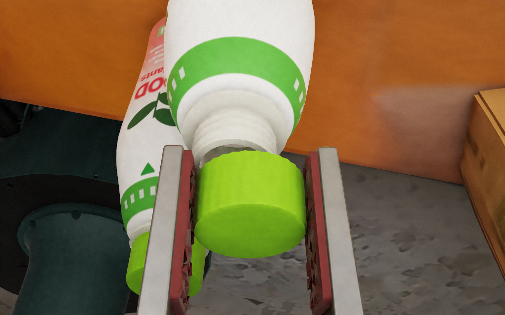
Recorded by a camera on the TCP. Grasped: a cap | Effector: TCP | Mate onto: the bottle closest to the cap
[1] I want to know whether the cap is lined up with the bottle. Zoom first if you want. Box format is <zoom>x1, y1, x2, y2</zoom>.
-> <zoom>170, 120, 360, 310</zoom>
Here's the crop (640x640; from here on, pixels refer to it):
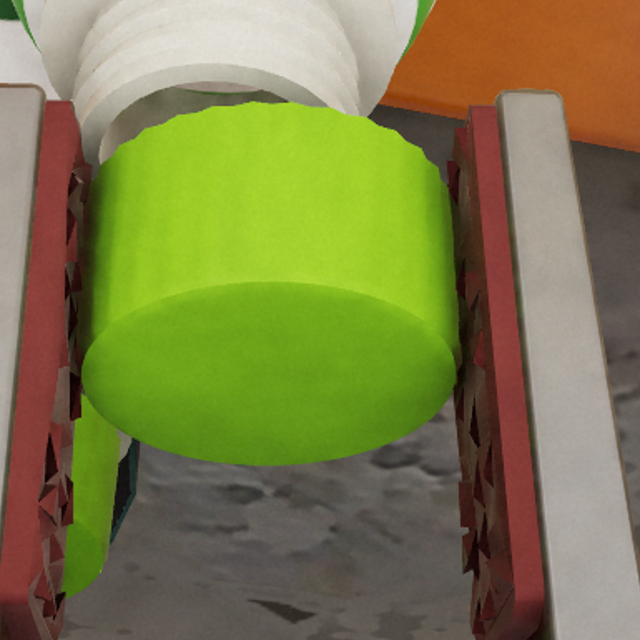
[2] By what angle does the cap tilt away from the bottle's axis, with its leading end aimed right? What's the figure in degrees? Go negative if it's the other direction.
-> -0.6
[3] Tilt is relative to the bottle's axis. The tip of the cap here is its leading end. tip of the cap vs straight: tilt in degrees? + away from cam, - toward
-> -5.4°
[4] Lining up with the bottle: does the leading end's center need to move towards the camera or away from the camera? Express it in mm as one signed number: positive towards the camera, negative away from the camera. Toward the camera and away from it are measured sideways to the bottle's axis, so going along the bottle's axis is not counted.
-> -0.2
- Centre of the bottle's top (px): (214, 163)
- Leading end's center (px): (267, 218)
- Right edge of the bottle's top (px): (354, 166)
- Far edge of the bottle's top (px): (214, 252)
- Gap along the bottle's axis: 6.5 mm
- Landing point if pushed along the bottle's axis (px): (268, 163)
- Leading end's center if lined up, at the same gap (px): (212, 218)
